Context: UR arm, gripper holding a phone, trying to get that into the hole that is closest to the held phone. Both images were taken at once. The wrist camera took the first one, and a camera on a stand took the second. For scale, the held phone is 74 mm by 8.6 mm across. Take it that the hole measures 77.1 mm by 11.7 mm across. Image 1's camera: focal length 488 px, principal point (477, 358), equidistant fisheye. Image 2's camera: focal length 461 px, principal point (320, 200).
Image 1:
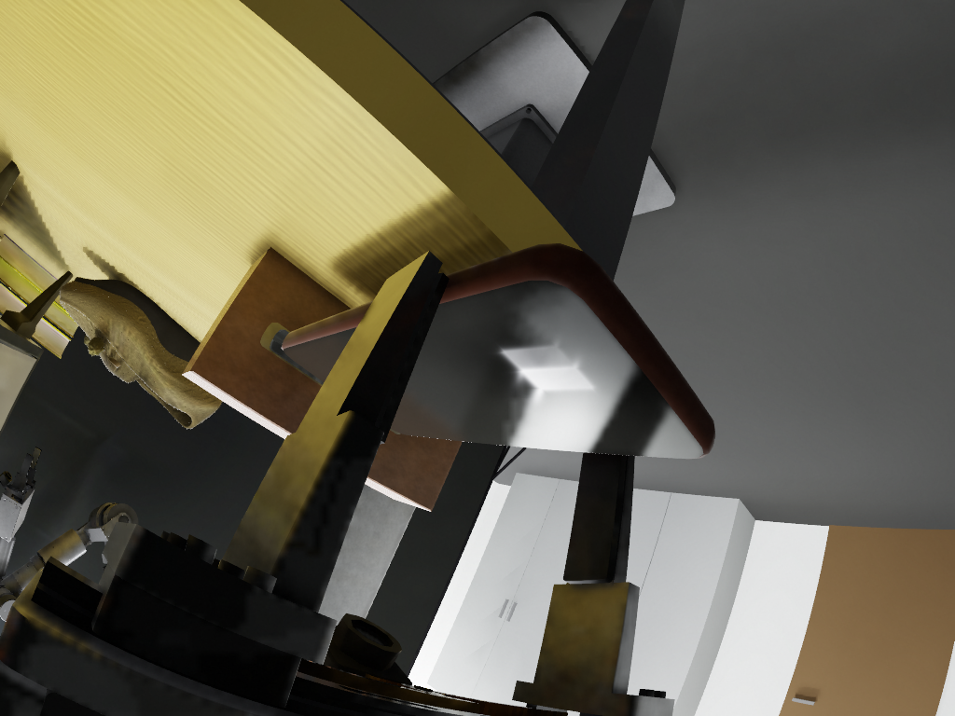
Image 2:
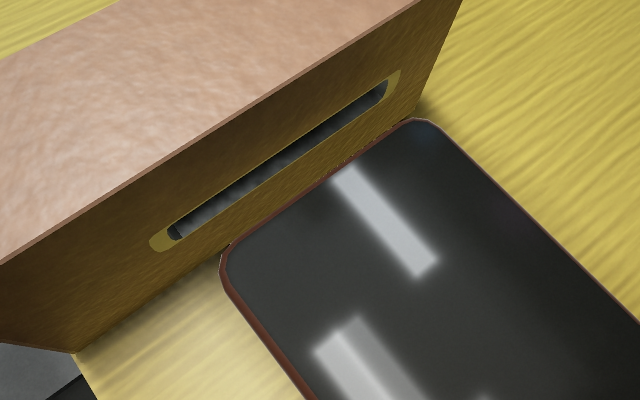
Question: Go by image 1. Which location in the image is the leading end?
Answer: (344, 387)

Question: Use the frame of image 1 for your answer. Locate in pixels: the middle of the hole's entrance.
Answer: (339, 381)

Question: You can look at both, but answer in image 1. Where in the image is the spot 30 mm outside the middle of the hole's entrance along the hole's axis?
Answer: (367, 379)

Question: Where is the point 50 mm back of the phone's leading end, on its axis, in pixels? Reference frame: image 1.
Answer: (399, 384)

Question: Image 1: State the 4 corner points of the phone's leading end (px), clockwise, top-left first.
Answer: (291, 338), (400, 417), (393, 431), (282, 353)

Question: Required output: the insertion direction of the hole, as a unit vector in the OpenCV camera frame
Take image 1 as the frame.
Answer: [-0.64, 0.07, 0.76]

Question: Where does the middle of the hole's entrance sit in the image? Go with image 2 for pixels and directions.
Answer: (287, 156)

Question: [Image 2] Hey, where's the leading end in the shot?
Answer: (320, 180)

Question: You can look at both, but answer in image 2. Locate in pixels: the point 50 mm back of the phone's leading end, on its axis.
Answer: (452, 329)

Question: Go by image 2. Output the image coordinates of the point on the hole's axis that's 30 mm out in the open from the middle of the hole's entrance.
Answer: (356, 235)

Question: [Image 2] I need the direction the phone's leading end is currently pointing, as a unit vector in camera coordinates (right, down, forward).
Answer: [-0.64, -0.73, 0.26]

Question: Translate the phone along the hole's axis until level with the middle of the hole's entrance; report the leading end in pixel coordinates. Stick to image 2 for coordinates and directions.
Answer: (290, 147)

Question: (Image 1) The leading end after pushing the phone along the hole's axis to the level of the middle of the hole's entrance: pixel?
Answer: (333, 387)

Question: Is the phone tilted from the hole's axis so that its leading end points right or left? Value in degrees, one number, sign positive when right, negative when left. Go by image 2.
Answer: 0

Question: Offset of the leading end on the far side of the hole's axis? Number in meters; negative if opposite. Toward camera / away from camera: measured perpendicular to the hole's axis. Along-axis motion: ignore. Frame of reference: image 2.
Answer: -0.004

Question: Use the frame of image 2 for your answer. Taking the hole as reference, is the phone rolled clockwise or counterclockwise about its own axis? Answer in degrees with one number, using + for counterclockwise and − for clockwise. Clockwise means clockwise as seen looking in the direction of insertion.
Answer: -2

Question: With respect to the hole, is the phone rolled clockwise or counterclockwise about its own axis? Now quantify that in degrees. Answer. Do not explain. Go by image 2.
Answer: Clockwise, 2 degrees

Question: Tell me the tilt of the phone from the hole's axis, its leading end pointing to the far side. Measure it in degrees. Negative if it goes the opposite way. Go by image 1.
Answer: 0
